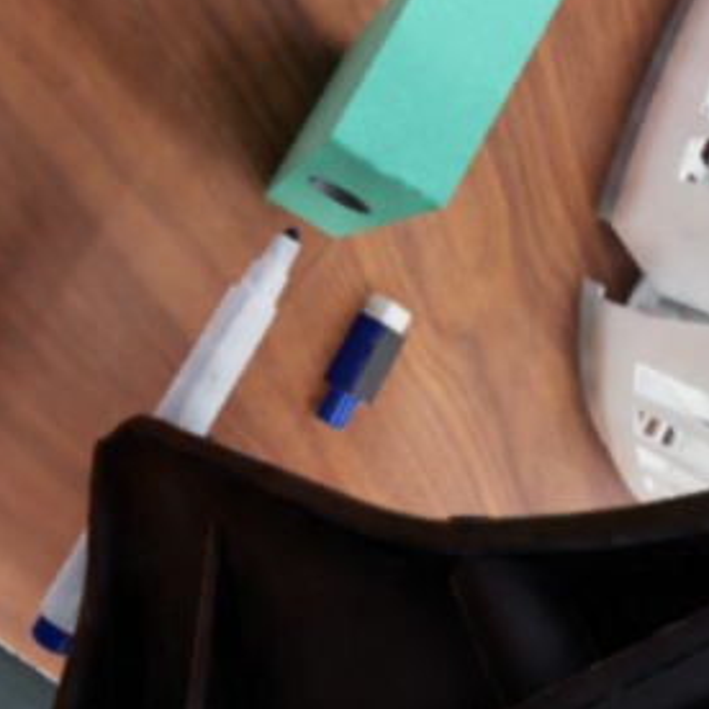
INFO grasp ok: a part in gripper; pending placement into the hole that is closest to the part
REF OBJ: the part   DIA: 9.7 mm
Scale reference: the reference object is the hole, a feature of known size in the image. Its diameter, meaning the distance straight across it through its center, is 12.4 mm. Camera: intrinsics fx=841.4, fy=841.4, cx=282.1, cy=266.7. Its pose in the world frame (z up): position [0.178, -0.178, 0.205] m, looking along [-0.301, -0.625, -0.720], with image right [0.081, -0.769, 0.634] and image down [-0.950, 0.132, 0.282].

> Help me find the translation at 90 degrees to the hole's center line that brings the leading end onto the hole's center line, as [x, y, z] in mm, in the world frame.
[-3.5, -5.2, -0.2]
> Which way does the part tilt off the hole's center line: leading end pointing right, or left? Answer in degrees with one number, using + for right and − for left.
1
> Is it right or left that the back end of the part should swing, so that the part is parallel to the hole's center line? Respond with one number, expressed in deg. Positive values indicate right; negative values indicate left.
1
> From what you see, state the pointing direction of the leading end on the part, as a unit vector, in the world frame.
[0.80, -0.60, -0.04]
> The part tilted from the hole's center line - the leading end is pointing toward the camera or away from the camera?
Away
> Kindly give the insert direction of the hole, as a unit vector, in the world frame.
[0.83, -0.56, 0.00]
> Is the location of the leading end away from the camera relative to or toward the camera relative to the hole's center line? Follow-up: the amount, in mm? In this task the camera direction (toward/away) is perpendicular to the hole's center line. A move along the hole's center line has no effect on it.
Unclear from this view: somewhere between 14 mm toward and 3 mm toward. A closer look or another angle would help.
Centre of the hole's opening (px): (340, 196)
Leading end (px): (294, 229)
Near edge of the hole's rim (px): (343, 190)
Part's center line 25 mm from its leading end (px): (227, 343)
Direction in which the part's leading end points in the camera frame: [0.50, -0.85, 0.16]
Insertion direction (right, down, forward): [0.50, -0.86, 0.10]
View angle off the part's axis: 78 degrees
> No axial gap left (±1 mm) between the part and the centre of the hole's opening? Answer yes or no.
No
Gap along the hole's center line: 11 mm
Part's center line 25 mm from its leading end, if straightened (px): (228, 344)
